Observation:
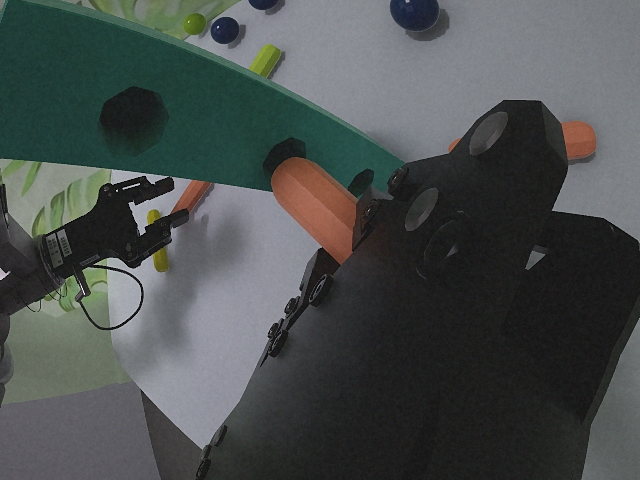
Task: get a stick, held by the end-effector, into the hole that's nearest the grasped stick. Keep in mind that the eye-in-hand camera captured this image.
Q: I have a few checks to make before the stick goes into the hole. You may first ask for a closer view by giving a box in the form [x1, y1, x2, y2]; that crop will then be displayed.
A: [210, 80, 390, 260]
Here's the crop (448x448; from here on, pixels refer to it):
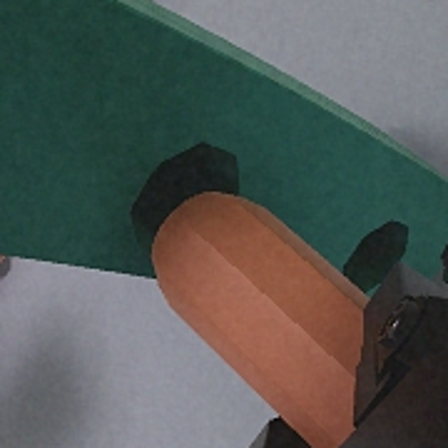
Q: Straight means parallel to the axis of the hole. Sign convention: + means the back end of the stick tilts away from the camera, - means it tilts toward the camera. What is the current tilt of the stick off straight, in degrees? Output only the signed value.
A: +11
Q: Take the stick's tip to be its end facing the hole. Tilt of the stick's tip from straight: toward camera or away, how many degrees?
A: Toward, 11°
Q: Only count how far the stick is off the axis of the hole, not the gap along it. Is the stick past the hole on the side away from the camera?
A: No
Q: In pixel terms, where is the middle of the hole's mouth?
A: (187, 201)
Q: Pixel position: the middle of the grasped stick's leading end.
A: (186, 228)
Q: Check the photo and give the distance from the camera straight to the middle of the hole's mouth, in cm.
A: 12.2 cm
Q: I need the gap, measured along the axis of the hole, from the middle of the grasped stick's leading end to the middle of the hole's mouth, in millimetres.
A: 7
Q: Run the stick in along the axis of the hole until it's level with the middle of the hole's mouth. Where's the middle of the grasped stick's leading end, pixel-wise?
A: (161, 205)
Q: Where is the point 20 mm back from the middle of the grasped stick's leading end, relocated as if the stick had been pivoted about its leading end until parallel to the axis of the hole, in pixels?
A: (268, 308)
